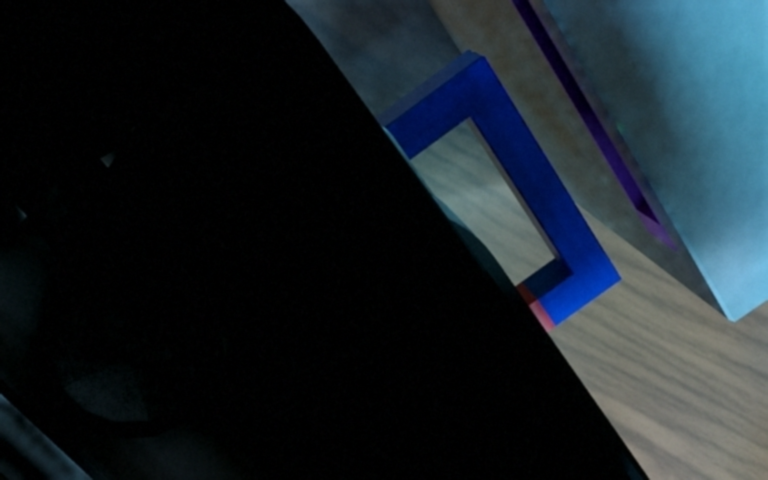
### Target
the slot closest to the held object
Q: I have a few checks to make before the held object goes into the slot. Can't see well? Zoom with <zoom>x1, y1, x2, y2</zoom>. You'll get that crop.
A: <zoom>368, 0, 768, 400</zoom>
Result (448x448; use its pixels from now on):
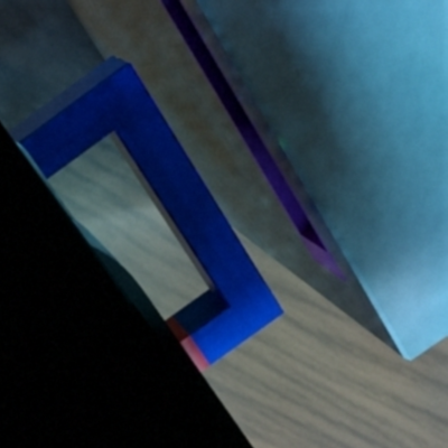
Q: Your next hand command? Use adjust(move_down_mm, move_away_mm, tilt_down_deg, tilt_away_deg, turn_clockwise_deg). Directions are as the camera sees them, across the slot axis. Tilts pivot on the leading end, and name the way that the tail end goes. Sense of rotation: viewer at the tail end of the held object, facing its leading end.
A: adjust(-4.8, -3.1, 0, 1, -2)
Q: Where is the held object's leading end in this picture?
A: [202, 188]
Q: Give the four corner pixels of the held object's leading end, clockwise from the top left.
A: [112, 54], [129, 61], [284, 313], [262, 294]
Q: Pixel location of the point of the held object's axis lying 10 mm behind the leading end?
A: [140, 233]
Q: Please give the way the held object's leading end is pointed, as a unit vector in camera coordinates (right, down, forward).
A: [0.81, -0.59, -0.05]
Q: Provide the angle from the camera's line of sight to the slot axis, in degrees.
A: 77.5
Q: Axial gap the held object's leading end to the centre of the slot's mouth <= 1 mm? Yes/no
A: no
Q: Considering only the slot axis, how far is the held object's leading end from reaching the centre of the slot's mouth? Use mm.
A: 9 mm
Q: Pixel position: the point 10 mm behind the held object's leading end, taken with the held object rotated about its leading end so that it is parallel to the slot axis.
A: [140, 233]
